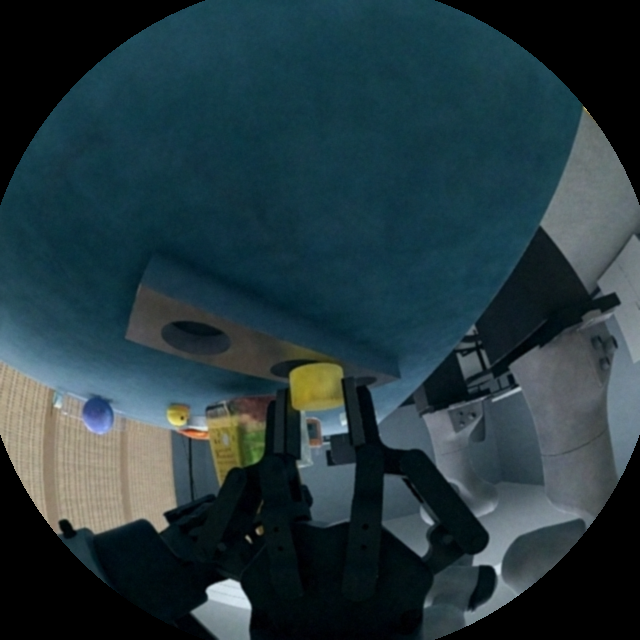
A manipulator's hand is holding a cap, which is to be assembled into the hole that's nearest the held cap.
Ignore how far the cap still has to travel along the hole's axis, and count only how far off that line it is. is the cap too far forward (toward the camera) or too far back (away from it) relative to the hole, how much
too far back, 3.3 mm

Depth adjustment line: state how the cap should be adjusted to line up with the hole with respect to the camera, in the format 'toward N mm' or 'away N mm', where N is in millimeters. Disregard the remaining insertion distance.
toward 3.3 mm

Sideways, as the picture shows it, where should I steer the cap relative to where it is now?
Further left

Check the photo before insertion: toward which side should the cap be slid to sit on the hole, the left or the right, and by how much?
The left, 9.9 mm
